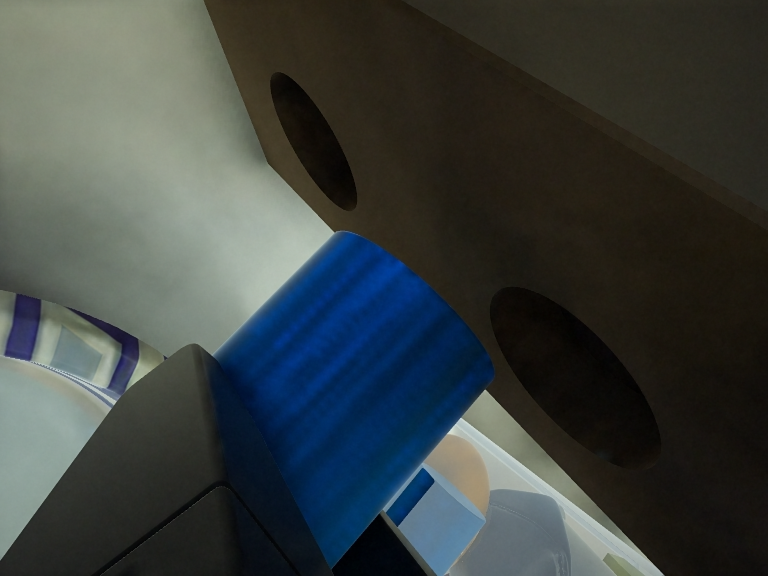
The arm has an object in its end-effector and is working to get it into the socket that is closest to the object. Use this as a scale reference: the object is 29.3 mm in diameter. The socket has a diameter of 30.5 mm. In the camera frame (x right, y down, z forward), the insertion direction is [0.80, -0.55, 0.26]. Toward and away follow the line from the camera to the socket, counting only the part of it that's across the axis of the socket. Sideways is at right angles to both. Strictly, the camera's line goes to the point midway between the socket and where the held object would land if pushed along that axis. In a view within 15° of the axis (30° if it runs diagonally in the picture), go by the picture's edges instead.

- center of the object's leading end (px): [412, 306]
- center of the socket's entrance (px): [564, 378]
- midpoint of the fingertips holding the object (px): [238, 436]
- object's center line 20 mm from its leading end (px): [311, 415]
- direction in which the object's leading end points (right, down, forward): [0.67, -0.71, 0.21]
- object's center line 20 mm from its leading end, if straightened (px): [290, 391]
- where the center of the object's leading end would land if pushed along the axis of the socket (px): [476, 261]

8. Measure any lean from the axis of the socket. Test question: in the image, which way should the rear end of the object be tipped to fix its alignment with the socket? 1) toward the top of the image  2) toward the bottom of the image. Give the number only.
1

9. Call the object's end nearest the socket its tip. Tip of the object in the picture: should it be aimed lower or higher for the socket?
lower

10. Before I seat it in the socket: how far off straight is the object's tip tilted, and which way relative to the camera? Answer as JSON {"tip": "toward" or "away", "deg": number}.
{"tip": "toward", "deg": 5}
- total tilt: 12 deg
